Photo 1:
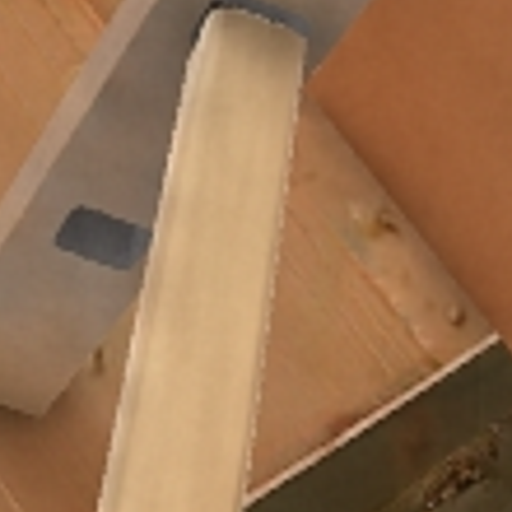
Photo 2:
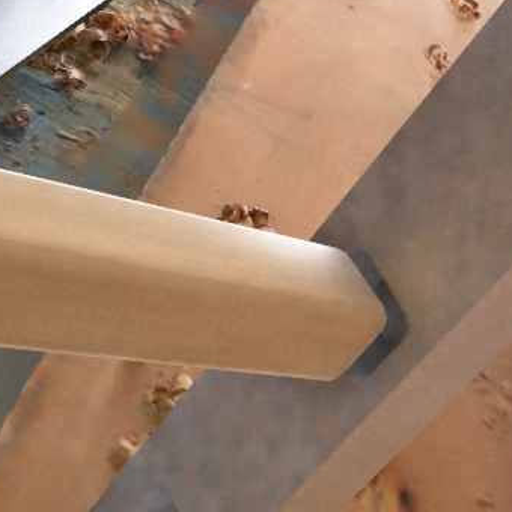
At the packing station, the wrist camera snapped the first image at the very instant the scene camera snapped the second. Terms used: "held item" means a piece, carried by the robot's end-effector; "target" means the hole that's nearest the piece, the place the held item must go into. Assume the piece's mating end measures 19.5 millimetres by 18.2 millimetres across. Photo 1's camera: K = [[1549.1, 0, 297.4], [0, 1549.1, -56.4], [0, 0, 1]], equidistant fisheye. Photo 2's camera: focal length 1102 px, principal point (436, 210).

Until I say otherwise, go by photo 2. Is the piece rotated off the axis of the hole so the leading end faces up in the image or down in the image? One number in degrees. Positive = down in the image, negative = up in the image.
9

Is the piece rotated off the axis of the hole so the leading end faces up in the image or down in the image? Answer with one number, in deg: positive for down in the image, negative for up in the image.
9

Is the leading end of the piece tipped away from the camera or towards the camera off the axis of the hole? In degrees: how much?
Away, 5 deg

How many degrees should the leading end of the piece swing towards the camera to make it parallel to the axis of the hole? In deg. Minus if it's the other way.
5

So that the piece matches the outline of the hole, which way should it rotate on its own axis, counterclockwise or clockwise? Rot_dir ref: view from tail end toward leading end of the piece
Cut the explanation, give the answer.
Clockwise

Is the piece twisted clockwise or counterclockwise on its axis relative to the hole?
Counterclockwise

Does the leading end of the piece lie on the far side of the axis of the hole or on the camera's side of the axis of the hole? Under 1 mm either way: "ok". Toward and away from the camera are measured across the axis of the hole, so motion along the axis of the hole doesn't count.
ok
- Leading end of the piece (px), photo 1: (247, 46)
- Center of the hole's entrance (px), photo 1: (250, 34)
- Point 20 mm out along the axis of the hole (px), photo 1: (239, 111)
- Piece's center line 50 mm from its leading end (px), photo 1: (218, 221)
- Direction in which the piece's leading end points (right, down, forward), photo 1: [0.07, -0.53, 0.85]
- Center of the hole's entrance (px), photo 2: (358, 315)
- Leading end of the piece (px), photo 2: (344, 315)
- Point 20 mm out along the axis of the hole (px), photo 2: (277, 322)
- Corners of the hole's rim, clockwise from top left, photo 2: (360, 241), (414, 328), (355, 390), (306, 304)
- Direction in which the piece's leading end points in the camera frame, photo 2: [0.57, 0.18, 0.80]
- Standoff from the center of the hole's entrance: 3.7 mm
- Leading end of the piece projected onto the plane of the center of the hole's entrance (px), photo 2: (358, 314)
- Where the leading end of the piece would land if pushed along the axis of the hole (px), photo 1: (249, 33)
